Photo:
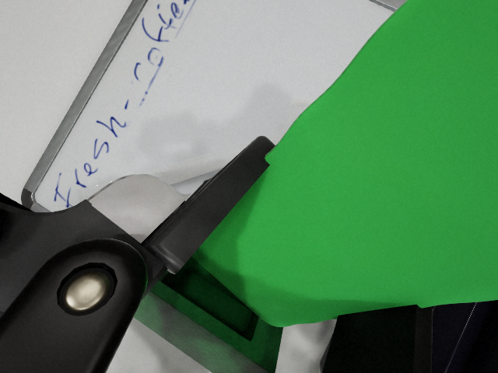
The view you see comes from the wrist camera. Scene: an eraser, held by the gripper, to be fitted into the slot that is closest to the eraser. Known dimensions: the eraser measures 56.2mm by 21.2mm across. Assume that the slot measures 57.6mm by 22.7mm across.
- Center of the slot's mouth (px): [212, 289]
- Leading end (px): [237, 269]
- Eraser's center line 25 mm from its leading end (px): [268, 253]
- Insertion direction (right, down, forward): [-0.38, 0.76, 0.53]
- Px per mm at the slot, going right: 1.8
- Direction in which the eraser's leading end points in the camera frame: [-0.54, 0.55, 0.64]
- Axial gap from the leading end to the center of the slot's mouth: 22.5 mm
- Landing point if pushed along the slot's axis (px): [222, 291]
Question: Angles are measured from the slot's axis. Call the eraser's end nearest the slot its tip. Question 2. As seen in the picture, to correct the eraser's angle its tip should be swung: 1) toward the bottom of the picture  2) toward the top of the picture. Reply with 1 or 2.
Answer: 1
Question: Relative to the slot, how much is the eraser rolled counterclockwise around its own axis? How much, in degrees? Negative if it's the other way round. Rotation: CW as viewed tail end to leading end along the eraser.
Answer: -1
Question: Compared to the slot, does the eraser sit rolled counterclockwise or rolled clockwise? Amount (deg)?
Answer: 1 deg clockwise
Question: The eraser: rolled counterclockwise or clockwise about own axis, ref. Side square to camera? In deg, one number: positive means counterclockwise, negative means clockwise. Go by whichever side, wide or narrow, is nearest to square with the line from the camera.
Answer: 28
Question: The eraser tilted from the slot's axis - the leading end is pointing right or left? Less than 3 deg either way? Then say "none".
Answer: Left
